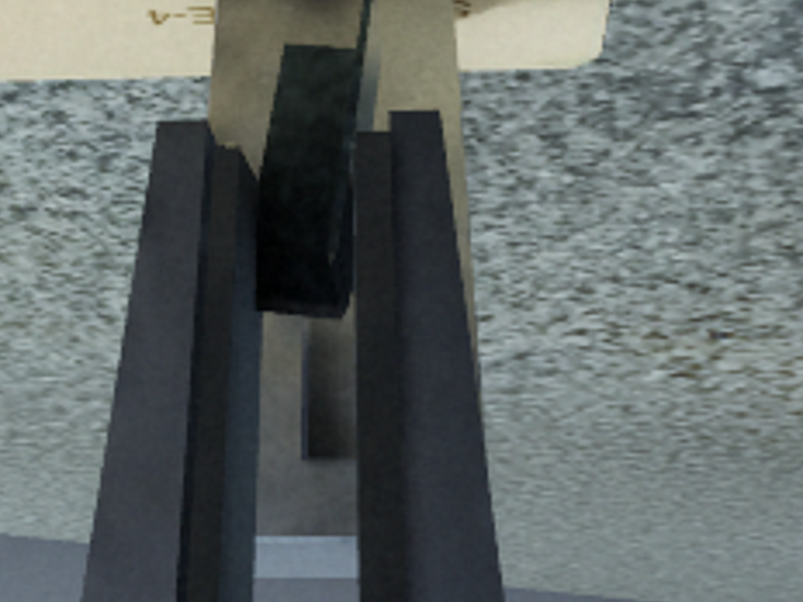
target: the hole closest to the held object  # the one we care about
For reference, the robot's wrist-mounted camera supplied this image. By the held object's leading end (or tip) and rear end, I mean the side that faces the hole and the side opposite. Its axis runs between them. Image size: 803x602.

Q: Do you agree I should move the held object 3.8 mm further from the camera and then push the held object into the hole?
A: Not yet. Roll the held object 8° anticlockwise, as seen from its rear end. Then make that move, and push it straight in.

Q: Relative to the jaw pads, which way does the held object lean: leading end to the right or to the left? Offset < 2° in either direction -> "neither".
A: neither

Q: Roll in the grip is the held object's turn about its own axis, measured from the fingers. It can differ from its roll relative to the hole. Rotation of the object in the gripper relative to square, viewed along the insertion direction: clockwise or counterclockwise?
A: Clockwise

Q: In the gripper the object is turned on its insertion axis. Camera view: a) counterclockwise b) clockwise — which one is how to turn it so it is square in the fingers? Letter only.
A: a

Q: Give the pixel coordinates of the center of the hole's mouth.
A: (353, 336)

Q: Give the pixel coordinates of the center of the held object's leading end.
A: (314, 174)

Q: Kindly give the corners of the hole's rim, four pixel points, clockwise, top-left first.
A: (304, 227), (401, 224), (409, 459), (300, 460)

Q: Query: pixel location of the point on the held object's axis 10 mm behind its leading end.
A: (301, 119)

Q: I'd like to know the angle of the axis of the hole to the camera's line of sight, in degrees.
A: 18°

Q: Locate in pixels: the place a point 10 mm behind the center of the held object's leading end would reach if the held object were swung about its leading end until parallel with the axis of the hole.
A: (301, 121)
